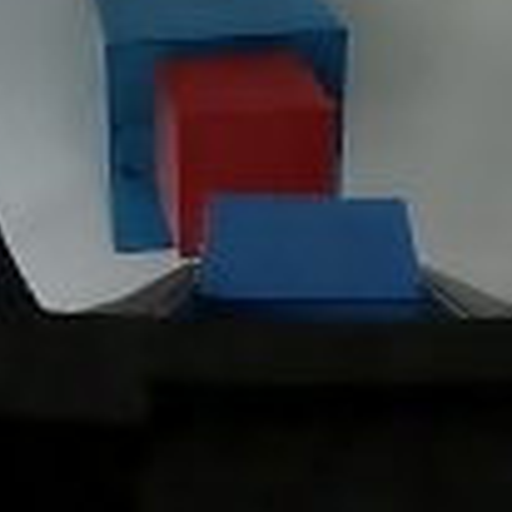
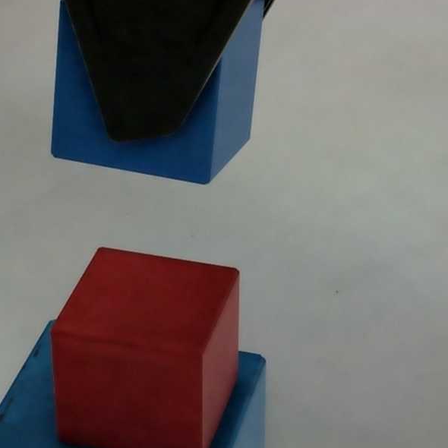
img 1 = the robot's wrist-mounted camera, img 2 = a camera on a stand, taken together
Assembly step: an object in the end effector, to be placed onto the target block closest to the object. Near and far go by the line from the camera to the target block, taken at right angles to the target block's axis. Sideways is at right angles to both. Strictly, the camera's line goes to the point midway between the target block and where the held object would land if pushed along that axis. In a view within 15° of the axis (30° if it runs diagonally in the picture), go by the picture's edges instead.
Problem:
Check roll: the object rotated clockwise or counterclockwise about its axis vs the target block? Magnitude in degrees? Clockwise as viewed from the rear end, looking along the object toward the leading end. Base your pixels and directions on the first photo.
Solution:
1° clockwise

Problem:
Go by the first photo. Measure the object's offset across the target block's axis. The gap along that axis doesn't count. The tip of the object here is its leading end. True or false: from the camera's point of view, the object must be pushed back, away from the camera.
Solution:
True

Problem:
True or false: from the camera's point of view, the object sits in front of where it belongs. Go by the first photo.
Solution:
True

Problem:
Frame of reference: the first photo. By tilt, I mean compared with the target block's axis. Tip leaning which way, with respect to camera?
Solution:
Away from the camera.

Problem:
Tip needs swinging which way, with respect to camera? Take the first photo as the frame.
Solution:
Toward the camera.

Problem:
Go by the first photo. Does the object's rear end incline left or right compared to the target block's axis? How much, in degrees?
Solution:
13° left
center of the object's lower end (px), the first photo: (303, 276)
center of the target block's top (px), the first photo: (256, 186)
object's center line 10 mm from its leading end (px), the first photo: (304, 311)
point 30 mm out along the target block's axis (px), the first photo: (299, 274)
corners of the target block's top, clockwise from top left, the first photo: (176, 117), (336, 105), (331, 246), (179, 262)
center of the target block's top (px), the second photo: (147, 297)
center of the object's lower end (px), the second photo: (153, 149)
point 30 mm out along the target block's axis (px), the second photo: (143, 165)
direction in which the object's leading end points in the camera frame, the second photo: [-0.11, 0.94, 0.31]
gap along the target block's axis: 33.7 mm
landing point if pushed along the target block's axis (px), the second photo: (157, 298)
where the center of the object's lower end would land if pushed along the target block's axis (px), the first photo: (255, 176)

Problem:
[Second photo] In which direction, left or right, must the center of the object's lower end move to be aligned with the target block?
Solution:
left

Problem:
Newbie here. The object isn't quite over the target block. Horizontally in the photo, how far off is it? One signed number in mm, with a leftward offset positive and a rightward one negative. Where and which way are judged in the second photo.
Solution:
-1.9 mm
